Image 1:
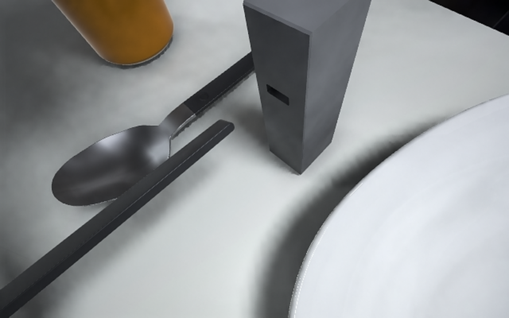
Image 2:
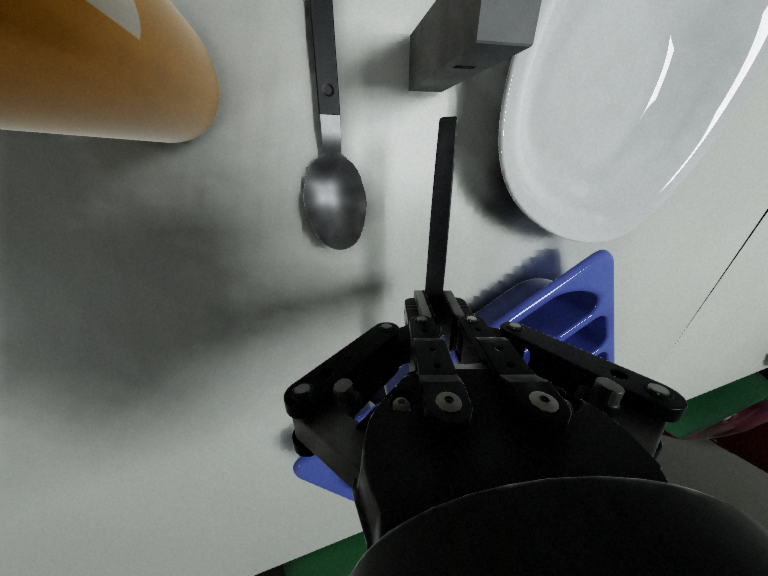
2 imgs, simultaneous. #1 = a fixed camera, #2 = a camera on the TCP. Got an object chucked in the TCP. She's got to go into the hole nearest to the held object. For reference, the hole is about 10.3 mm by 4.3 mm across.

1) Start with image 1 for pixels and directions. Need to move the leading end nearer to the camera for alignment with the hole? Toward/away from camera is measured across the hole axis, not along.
Yes
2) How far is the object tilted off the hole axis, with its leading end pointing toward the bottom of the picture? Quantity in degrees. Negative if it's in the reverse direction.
3
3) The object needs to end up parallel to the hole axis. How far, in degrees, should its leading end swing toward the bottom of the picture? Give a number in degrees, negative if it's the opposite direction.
-3
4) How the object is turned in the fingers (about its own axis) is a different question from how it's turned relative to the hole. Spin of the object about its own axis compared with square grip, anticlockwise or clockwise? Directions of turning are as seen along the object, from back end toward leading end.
Anticlockwise
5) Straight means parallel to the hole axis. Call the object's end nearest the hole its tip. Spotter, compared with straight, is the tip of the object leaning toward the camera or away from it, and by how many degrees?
Away from the camera, 2°
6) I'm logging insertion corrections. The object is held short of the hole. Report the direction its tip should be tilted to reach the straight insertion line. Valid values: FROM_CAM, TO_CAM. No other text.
TO_CAM
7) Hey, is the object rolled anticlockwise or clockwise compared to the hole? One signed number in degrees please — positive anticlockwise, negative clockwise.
30
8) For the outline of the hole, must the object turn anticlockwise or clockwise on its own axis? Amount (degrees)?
30° clockwise
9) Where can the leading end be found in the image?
(229, 122)
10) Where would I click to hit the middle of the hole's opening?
(277, 94)
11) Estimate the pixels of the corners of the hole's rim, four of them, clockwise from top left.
(266, 83), (289, 97), (289, 106), (267, 92)
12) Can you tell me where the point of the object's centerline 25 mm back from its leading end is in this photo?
(168, 170)
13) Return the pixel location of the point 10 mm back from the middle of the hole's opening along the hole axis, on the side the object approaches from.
(257, 113)
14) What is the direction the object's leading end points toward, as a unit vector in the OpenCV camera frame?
[0.72, -0.64, 0.27]
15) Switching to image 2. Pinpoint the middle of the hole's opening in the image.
(464, 67)
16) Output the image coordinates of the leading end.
(448, 116)
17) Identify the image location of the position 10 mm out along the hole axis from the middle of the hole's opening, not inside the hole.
(461, 94)
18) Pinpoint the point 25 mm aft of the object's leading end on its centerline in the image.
(443, 173)
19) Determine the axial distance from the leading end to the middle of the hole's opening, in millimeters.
18.5
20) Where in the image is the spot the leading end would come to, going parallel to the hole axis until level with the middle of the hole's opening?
(453, 66)
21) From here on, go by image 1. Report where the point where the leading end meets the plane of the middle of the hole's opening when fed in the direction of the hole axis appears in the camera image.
(266, 88)
